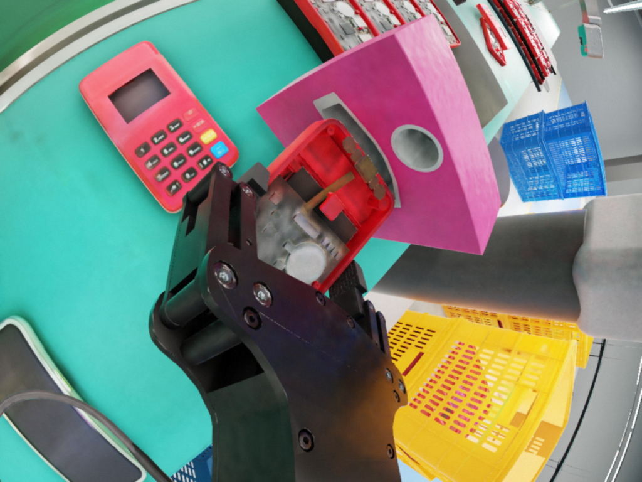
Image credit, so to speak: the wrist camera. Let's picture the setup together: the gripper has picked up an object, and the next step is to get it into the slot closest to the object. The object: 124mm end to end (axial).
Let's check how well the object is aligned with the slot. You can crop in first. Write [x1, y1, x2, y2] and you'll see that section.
[240, 90, 480, 330]
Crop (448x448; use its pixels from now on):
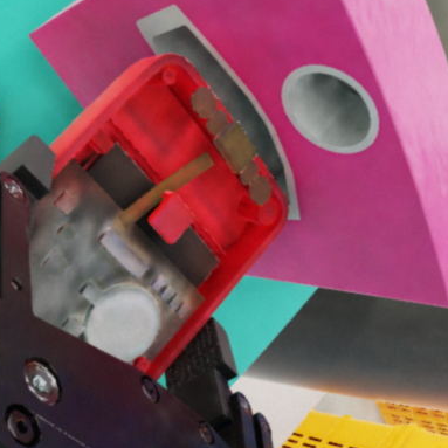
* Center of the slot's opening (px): (233, 122)
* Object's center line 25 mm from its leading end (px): (174, 199)
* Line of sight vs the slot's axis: 51.0°
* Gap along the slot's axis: 6.3 mm
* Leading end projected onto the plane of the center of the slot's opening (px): (244, 119)
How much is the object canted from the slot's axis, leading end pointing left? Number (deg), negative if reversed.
-0.9
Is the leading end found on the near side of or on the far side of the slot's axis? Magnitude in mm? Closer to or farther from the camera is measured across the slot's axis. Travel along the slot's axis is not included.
Near side, 4.3 mm
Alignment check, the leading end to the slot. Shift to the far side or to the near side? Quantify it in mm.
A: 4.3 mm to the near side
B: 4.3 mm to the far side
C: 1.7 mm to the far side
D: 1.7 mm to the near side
B
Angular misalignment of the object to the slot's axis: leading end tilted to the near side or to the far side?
Near side
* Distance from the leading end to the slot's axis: 4.7 mm
